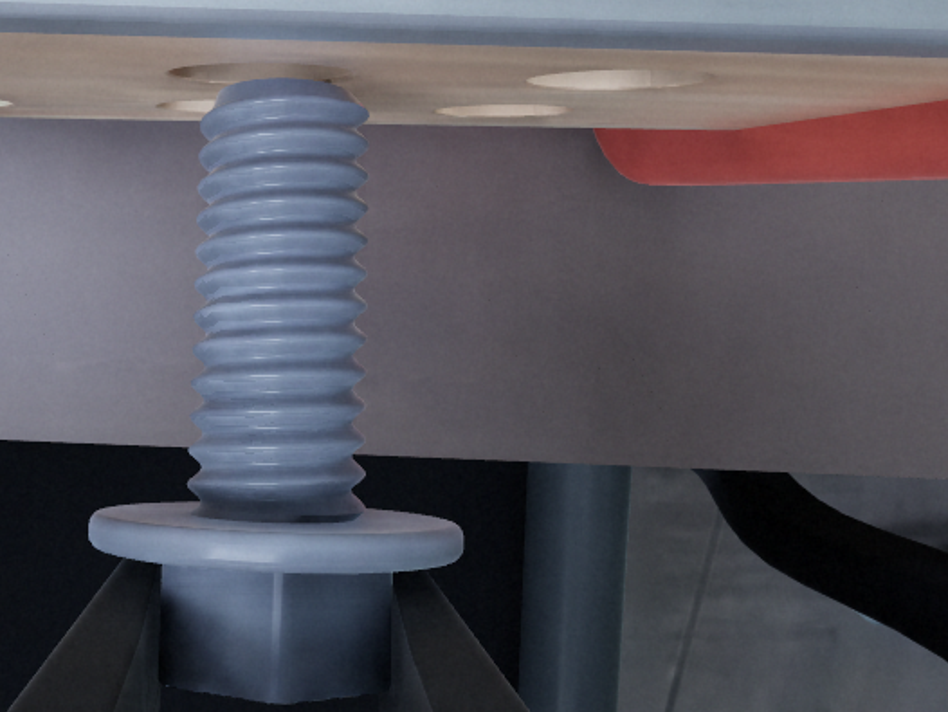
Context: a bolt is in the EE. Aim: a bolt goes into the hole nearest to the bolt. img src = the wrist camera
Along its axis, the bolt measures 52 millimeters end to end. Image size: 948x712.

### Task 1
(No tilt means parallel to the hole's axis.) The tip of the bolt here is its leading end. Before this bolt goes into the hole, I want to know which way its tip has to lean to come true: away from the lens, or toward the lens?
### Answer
Toward the lens

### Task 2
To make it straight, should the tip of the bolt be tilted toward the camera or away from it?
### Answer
The tip should be tilted 10° toward the camera.

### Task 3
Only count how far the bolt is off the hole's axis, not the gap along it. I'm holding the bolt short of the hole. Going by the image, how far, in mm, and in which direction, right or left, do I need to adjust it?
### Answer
2.8 mm, left

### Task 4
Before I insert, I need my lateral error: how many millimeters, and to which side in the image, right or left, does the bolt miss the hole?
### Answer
2.8 mm, right
